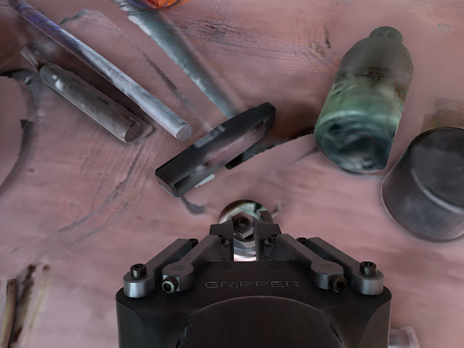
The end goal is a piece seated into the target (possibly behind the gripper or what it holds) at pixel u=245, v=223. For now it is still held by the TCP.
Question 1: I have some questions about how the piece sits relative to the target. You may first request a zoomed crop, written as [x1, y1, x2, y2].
[200, 180, 300, 280]
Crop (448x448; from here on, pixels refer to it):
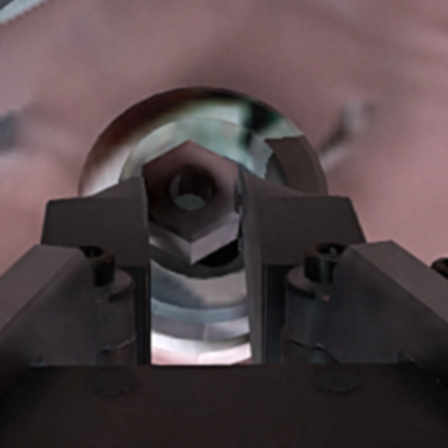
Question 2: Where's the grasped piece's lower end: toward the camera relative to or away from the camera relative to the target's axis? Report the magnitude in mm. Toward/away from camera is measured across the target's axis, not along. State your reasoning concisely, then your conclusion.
Lower end at [189, 214], target at [203, 196]
Gap along the axis ≈ 0.2 mm
Pushed straight in, it lands at [189, 215]
Its miss has a component of 19.5 px toward the camera
Scale that way ≈ 6.31 px/mm
Offset = 19.5 / 6.31 = 3.1 mm
Answer: toward, 3.1 mm
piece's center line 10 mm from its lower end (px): [190, 188]
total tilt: 0 degrees
